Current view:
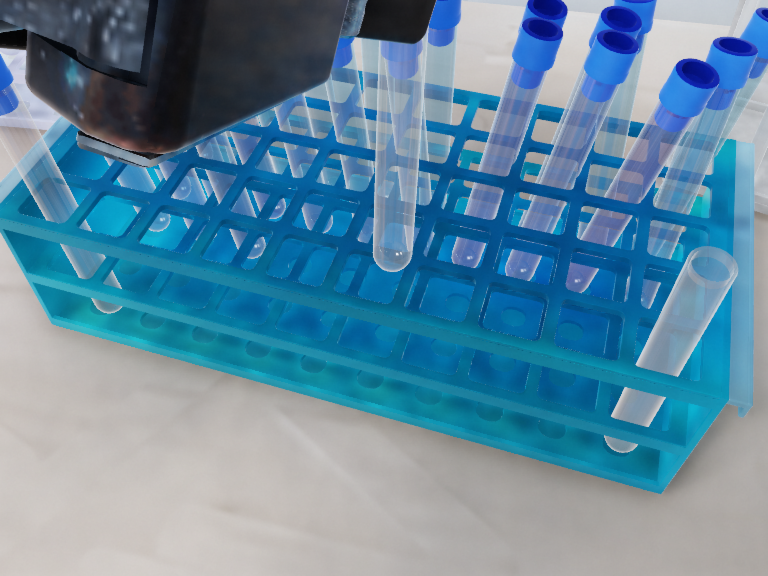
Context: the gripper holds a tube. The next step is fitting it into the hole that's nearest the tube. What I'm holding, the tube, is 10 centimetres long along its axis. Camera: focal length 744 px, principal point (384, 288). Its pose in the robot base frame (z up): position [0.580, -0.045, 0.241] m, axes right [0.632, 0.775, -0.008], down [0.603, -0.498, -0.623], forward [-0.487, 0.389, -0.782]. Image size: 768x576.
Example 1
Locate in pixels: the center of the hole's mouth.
(370, 275)

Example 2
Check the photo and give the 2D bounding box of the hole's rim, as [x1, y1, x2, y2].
[331, 247, 407, 305]

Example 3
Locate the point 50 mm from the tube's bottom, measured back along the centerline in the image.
(399, 117)

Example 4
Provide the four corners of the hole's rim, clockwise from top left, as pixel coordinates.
(351, 247), (407, 261), (390, 305), (331, 290)

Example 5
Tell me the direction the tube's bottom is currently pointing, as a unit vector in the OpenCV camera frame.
[-0.03, 0.76, 0.64]

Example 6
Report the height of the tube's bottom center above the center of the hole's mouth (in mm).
6 mm

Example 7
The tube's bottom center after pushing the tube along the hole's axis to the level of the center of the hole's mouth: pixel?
(391, 279)

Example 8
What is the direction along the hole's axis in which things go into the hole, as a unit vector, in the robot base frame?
[0.00, 0.00, -1.00]

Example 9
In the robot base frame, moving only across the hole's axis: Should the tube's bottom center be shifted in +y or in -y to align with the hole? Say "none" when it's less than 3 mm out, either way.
-y

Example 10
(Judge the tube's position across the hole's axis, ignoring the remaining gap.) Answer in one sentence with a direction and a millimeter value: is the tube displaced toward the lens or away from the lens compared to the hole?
It is displaced 2 mm toward the lens.

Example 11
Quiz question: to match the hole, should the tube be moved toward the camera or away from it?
Away from it

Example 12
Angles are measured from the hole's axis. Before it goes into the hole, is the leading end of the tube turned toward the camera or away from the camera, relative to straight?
toward

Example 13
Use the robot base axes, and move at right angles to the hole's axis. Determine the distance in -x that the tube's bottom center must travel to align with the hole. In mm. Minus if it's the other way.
6

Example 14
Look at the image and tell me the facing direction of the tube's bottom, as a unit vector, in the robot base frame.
[0.13, -0.15, -0.98]

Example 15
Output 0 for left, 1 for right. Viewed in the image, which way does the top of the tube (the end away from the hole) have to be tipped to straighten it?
0
